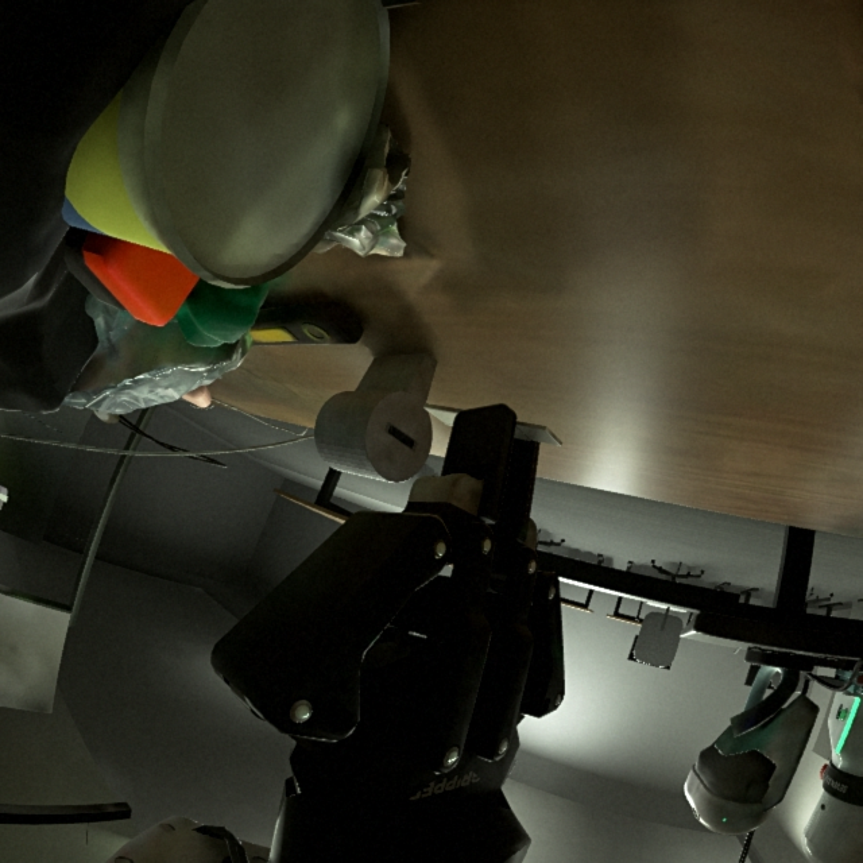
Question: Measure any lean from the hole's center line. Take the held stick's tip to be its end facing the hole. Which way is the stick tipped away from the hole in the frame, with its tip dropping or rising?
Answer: rising
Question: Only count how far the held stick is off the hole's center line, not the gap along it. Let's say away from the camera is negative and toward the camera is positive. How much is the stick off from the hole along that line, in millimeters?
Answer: +6 mm
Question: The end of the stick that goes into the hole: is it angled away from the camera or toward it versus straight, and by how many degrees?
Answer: Away from the camera, 6°
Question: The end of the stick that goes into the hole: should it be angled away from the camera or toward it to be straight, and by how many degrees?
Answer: Toward the camera, 6°
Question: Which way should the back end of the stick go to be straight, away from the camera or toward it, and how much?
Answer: Away from the camera, 6 degrees.
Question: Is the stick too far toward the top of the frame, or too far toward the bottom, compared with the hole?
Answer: Too far toward the top
